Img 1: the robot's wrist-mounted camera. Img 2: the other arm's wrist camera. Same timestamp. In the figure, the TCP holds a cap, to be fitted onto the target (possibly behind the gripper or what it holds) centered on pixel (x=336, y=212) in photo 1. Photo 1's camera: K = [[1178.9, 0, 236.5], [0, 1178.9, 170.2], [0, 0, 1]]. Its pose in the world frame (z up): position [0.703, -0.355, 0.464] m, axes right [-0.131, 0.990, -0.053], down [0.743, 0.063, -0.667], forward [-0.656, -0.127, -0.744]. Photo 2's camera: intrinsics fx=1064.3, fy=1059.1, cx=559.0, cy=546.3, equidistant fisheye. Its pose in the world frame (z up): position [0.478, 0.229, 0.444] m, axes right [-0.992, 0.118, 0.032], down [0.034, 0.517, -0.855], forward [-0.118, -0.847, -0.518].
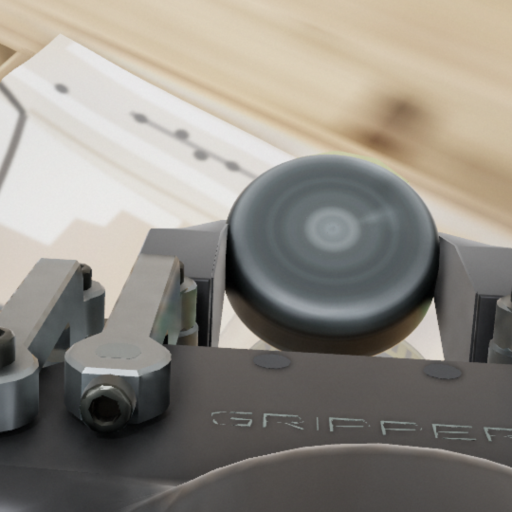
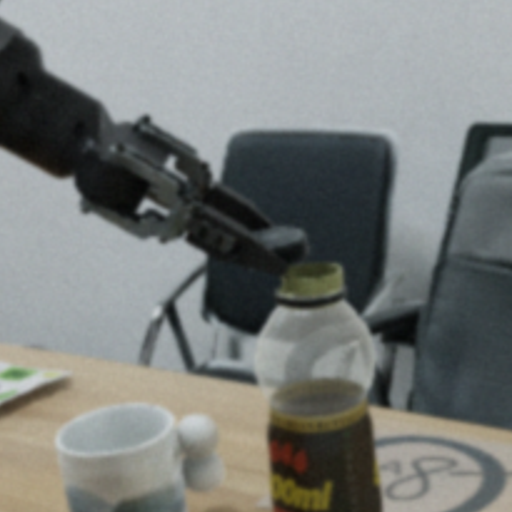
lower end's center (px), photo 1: x=328, y=270
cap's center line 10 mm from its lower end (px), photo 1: x=331, y=239
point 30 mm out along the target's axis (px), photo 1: x=338, y=111
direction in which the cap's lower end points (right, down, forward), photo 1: [0.00, 0.63, 0.78]
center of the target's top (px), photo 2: x=311, y=271
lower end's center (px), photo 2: x=273, y=258
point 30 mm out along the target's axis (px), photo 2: x=309, y=220
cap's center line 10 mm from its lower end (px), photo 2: x=271, y=241
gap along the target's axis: 8.9 mm
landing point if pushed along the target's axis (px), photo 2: x=274, y=272
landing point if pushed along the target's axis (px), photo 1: x=328, y=297

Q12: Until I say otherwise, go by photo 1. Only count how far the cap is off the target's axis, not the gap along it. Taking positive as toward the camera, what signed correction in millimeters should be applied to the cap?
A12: -21.8 mm

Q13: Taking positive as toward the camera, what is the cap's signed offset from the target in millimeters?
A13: +21.8 mm

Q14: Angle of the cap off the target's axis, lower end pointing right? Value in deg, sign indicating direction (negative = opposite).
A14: -3

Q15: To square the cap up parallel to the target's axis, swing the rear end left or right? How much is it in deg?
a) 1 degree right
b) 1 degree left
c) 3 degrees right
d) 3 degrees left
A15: d

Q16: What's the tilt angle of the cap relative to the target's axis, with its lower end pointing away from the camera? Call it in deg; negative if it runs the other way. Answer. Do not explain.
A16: +3
